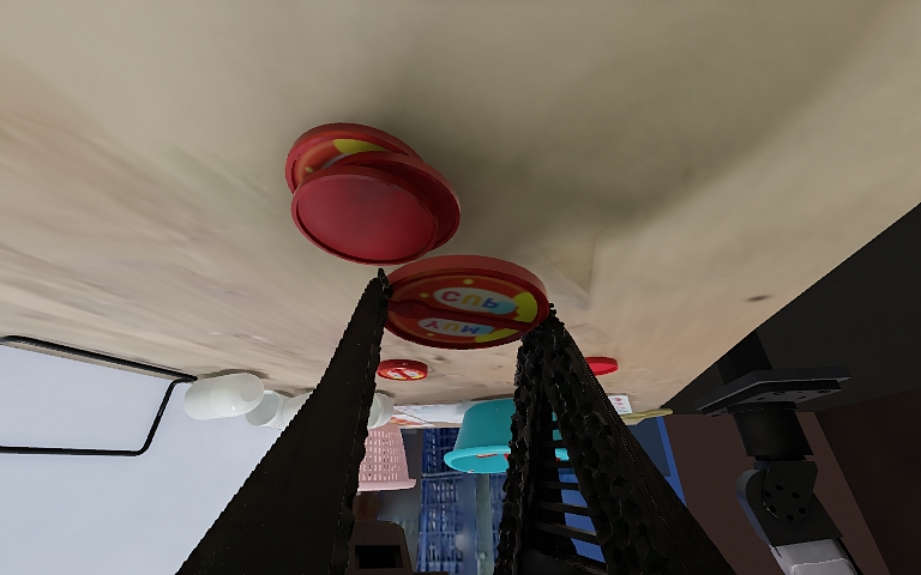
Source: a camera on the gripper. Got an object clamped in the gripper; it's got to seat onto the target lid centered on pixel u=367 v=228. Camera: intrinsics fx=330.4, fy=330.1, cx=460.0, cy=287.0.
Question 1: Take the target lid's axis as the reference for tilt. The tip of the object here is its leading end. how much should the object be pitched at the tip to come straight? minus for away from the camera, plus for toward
+3°
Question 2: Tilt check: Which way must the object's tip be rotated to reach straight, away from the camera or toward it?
The tip must be rotated 3° toward the camera.
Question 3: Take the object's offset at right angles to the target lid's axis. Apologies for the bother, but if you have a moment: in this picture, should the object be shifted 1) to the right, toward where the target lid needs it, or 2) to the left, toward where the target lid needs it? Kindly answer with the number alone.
2
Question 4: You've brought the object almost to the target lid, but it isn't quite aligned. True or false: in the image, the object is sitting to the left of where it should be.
False
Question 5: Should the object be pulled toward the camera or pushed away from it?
pushed
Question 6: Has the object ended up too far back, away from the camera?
No
